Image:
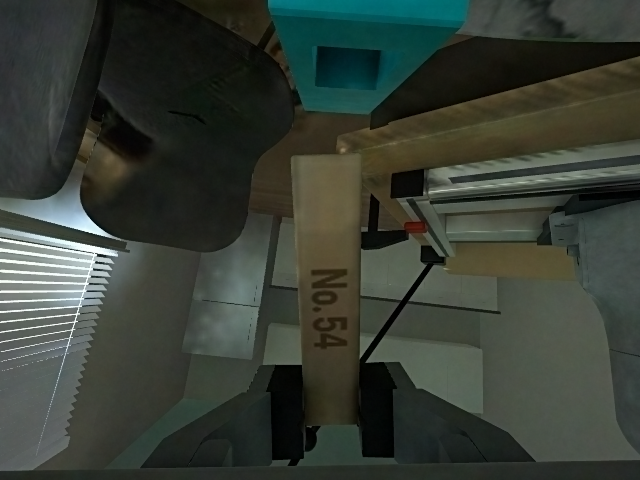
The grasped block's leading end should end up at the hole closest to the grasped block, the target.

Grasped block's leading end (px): (324, 157)
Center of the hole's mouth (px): (350, 73)
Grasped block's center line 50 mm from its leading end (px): (328, 327)
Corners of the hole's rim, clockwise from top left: (311, 45), (406, 52), (375, 90), (315, 86)
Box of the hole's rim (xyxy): [311, 45, 406, 90]
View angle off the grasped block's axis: 87°
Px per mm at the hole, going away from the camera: 1.5
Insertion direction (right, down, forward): [0.06, -0.95, -0.31]
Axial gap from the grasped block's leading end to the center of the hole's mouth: 18.0 mm
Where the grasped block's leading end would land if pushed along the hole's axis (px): (329, 77)
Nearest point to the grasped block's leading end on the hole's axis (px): (343, 158)

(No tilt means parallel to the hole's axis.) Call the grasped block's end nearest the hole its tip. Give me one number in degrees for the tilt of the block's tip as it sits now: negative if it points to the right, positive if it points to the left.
+5°

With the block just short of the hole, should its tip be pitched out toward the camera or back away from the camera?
Out toward the camera

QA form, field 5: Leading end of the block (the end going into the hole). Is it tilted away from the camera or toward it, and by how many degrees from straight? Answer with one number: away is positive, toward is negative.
3°

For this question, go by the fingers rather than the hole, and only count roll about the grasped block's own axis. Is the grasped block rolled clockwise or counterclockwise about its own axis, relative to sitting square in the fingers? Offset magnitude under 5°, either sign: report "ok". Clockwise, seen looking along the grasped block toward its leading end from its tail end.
ok

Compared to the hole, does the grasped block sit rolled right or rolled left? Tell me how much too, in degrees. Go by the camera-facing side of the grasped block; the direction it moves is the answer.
Right, 1°

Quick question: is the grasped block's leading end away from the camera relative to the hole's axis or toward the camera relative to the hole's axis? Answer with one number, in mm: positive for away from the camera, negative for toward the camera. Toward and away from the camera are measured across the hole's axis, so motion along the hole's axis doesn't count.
+3.9

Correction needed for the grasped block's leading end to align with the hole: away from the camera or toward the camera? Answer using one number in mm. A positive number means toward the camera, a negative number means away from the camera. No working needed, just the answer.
+3.9
